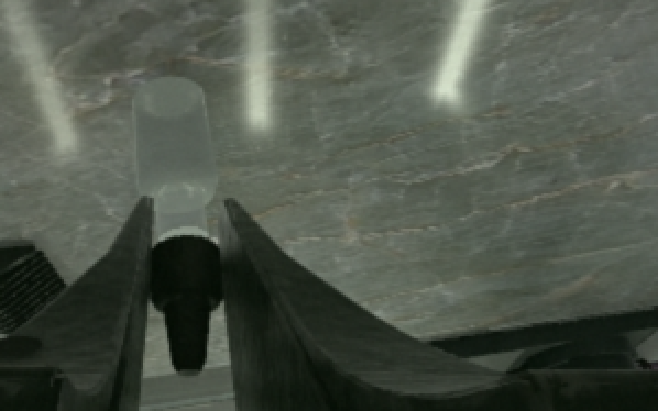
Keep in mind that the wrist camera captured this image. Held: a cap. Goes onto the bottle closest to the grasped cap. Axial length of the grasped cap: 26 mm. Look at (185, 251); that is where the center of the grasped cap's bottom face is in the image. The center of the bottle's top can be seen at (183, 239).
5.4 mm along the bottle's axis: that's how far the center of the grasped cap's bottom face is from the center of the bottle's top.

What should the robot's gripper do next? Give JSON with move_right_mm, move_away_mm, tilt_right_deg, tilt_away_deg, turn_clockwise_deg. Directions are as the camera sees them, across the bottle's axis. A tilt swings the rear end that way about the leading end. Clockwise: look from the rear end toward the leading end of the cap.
{"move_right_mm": -0.2, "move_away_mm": 4.7, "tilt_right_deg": 4, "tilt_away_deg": 1, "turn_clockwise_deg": 0}
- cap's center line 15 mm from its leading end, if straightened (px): (192, 319)
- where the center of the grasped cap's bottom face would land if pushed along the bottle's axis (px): (183, 229)
